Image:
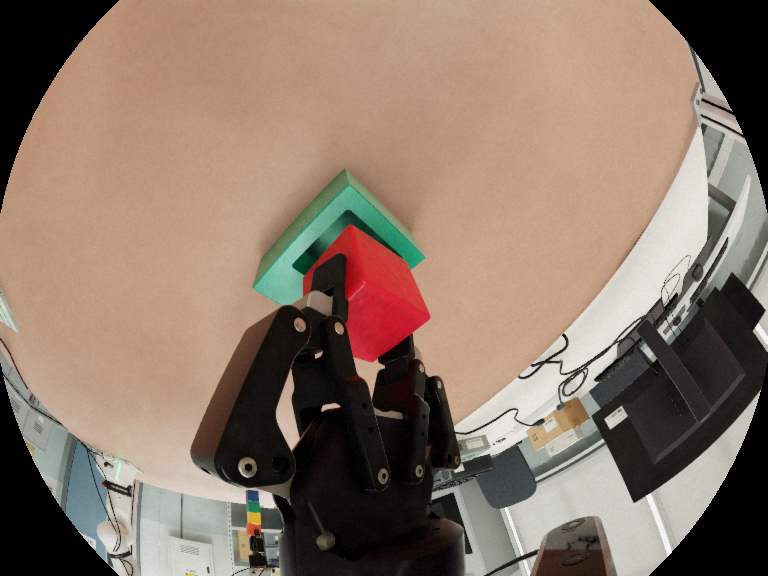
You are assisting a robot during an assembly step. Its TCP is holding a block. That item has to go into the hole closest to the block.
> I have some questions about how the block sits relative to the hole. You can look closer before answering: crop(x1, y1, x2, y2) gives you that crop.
crop(250, 150, 470, 370)
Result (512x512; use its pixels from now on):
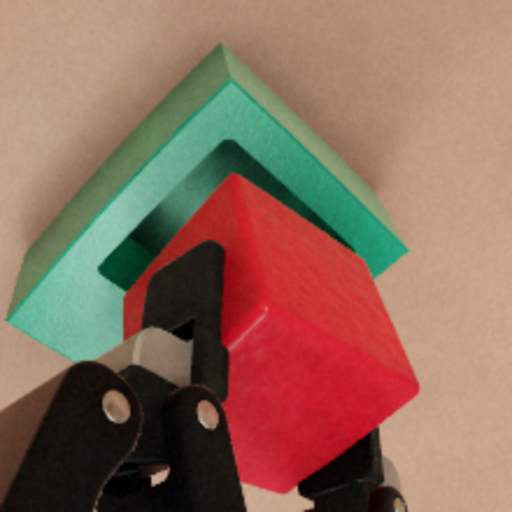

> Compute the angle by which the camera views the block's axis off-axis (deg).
39.7

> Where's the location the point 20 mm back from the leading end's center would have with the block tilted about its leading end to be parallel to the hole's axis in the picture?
(253, 323)

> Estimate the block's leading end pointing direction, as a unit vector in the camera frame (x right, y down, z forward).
[-0.21, -0.68, 0.70]

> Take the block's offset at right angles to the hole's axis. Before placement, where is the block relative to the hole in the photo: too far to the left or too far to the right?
It's too far to the right.

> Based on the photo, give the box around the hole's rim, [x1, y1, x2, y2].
[94, 134, 360, 360]

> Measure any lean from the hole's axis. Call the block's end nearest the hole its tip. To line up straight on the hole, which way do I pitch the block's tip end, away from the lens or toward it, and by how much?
Away from the lens, 3.8°

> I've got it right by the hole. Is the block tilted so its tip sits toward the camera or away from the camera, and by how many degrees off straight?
Tip toward the camera, 3.8°

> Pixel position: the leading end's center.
(244, 276)

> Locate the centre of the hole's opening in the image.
(229, 261)

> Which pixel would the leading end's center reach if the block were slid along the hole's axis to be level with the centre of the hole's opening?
(241, 260)

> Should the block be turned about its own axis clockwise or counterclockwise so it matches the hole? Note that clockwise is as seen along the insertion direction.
clockwise

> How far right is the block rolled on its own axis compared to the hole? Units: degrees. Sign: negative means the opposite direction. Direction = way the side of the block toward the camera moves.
-5.7

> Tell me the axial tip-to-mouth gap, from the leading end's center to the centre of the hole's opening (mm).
8.1

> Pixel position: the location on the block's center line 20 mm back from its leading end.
(255, 327)
